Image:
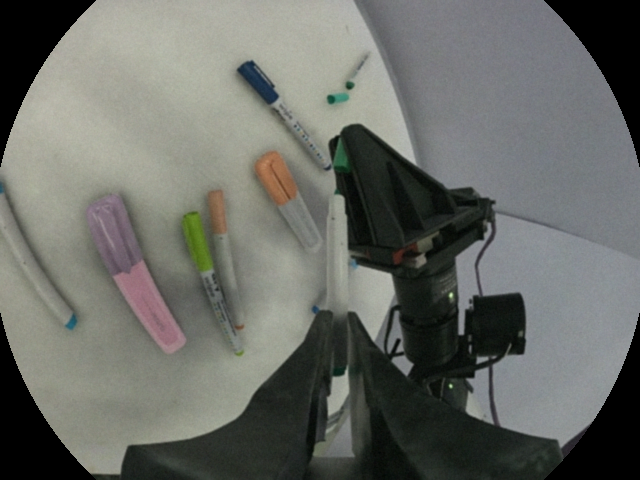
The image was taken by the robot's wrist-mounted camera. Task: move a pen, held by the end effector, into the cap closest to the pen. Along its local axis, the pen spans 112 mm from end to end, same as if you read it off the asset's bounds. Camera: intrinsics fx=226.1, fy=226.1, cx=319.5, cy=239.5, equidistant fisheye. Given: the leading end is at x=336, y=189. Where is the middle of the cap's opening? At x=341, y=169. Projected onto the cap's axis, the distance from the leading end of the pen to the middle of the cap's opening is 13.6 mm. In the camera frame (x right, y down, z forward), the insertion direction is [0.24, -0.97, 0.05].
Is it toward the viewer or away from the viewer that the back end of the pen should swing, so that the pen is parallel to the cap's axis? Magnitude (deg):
14° away
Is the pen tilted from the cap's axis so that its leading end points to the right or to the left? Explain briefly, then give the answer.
Leading end at x=336, y=189
50 mm back along its center line: x=337, y=267
If it were straight, that would be at x=318, y=265
The difference has a component of 18.5 px to the right
At about 1.68 px/mm, that's 18.5 / 1.68 = 11.0 mm
Its back end leans asin(11.0 / 50) = 13° that way, so its leading end points to the left
Answer: left
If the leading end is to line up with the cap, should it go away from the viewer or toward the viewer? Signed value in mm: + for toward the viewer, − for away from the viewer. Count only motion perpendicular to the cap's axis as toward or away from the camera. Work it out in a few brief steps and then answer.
Leading end at x=336, y=189, cap at x=341, y=169
Gap along the axis ≈ 13.6 mm
Pushed straight in, it lands at x=341, y=169
Its miss has a component of 0.8 px away from the viewer
Scale that way ≈ 0.55 px/mm
Offset = 0.8 / 0.55 = 1.5 mm
Answer: 1.5
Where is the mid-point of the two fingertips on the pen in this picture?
x=336, y=311
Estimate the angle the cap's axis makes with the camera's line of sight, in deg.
69
